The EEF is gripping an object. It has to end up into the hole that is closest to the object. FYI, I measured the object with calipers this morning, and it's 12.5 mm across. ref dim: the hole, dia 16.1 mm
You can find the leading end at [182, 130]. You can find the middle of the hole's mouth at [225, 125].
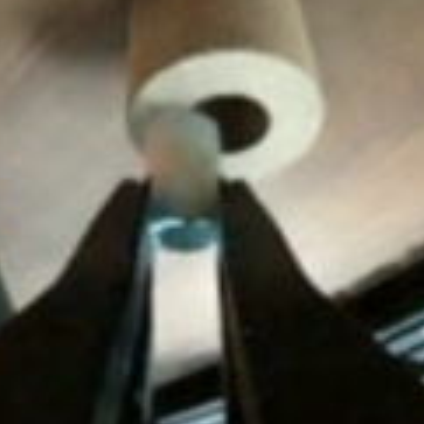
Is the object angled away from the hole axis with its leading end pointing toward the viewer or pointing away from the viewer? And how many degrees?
Toward, 6°
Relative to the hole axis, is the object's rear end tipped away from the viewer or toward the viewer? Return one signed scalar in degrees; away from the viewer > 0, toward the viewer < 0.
6
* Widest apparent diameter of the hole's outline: 92 px
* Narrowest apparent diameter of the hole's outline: 61 px
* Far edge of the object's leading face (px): [184, 150]
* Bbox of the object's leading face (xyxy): [146, 109, 218, 150]
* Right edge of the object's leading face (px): [218, 128]
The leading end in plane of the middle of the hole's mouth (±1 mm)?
Yes
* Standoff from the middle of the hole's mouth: 0.9 mm
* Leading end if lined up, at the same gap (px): [226, 129]
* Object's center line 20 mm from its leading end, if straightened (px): [185, 228]
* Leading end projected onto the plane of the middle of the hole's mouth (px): [182, 127]
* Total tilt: 6°
